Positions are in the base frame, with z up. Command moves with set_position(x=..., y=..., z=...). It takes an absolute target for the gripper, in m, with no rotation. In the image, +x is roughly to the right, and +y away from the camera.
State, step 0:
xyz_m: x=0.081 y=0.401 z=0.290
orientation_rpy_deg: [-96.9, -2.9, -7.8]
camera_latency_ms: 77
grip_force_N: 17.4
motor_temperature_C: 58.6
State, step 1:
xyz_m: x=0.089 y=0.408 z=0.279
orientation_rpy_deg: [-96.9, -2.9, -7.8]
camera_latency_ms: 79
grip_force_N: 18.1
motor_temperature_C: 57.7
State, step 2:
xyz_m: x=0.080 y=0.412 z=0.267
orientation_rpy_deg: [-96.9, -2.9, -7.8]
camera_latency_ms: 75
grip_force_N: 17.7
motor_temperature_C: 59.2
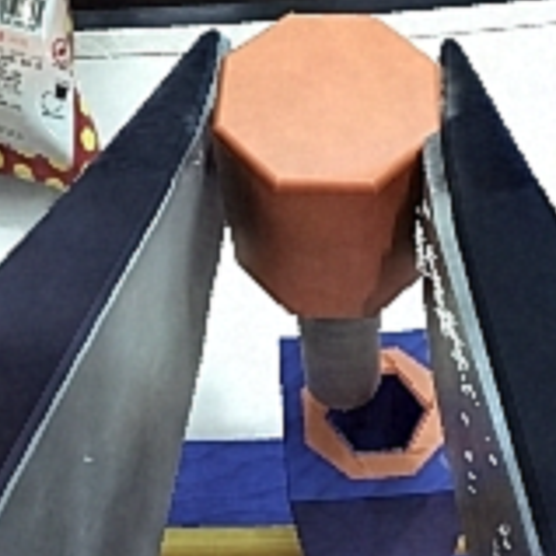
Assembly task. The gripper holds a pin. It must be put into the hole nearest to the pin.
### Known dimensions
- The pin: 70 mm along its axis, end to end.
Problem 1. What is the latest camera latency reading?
75 ms
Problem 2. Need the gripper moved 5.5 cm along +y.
set_position(x=0.080, y=0.467, z=0.267)
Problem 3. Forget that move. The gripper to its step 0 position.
set_position(x=0.081, y=0.401, z=0.290)
